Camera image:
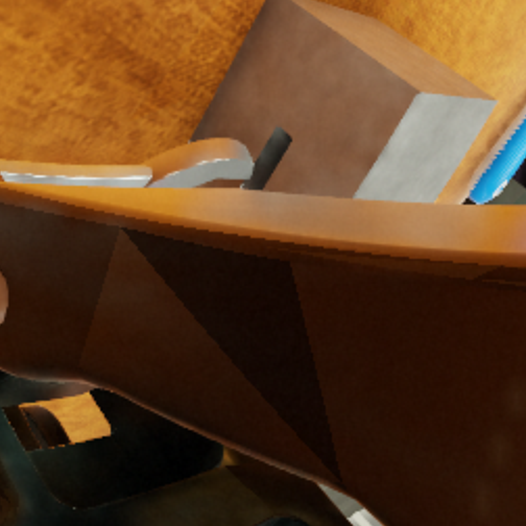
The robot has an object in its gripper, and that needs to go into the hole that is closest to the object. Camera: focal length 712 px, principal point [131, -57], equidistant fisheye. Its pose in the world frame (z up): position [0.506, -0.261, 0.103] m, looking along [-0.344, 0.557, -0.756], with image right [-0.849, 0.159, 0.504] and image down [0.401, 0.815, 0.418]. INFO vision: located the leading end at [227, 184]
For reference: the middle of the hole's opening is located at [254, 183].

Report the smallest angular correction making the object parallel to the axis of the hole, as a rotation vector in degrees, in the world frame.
[0, 0, 1]
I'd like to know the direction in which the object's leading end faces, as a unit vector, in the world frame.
[-0.76, 0.65, 0.00]
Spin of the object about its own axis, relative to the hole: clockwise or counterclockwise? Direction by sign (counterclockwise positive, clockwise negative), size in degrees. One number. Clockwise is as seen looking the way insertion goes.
-21.8
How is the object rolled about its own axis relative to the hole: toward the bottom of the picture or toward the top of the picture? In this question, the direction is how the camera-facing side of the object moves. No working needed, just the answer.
Down
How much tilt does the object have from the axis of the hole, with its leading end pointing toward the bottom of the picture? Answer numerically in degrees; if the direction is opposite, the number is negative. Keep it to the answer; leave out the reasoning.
+0.7
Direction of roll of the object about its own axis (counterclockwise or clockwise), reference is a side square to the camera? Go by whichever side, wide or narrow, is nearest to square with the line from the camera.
Counterclockwise
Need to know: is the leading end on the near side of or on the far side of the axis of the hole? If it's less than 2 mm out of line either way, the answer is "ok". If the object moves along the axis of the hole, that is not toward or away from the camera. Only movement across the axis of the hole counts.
Near side
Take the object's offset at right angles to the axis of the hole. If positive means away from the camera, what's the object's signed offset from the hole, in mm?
-4 mm
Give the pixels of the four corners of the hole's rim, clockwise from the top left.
[277, 124], [293, 138], [231, 238], [217, 223]
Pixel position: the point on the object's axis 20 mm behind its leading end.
[159, 184]
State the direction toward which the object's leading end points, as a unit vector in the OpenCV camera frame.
[0.75, 0.23, 0.62]
